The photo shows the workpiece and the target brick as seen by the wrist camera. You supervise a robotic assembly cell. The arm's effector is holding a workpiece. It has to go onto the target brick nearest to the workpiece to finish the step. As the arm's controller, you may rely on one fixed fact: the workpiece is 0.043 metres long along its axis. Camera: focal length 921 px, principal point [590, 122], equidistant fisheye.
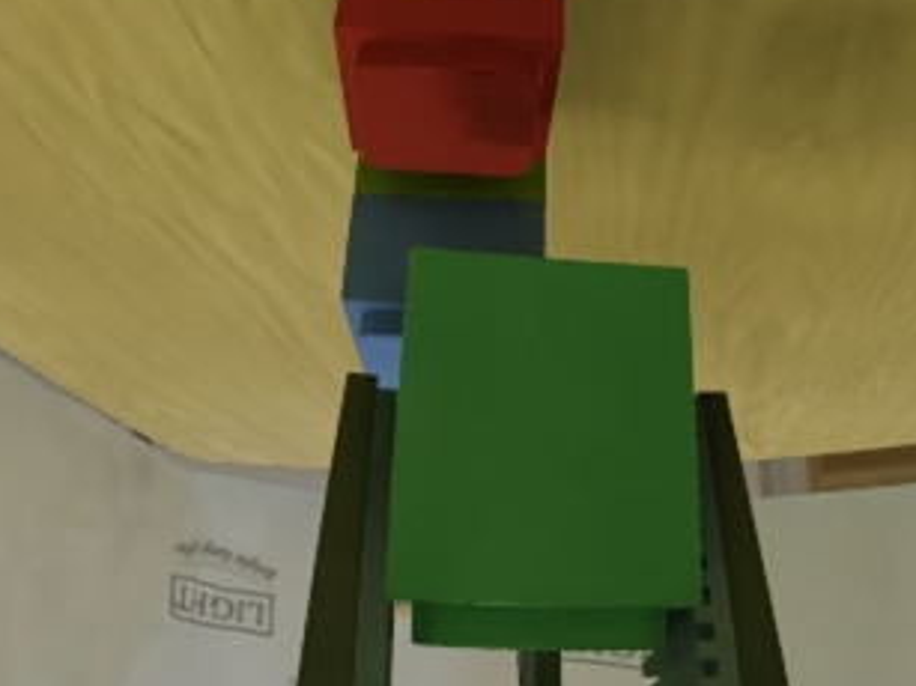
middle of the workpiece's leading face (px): [535, 307]
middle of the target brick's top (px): [445, 127]
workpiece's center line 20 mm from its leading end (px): [531, 459]
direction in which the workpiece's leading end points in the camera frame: [0.00, -0.84, 0.54]
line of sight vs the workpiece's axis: 69°
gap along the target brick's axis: 2.9 cm
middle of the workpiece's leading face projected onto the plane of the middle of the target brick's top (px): [538, 121]

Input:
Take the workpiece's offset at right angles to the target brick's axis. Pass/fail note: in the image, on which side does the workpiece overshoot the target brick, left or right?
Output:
Right

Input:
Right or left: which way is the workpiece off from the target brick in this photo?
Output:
It's off to the right.

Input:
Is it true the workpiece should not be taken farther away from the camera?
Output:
No

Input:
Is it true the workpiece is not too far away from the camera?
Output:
Yes

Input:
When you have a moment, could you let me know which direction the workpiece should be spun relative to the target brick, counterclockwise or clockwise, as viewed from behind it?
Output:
Counterclockwise

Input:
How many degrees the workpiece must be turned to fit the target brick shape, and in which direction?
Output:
3° counterclockwise

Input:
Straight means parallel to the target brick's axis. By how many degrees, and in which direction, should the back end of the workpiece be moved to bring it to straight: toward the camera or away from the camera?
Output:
2°, toward the camera

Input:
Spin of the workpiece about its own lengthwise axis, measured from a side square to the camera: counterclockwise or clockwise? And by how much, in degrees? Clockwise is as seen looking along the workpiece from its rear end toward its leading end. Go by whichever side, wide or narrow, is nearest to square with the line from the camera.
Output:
6° clockwise
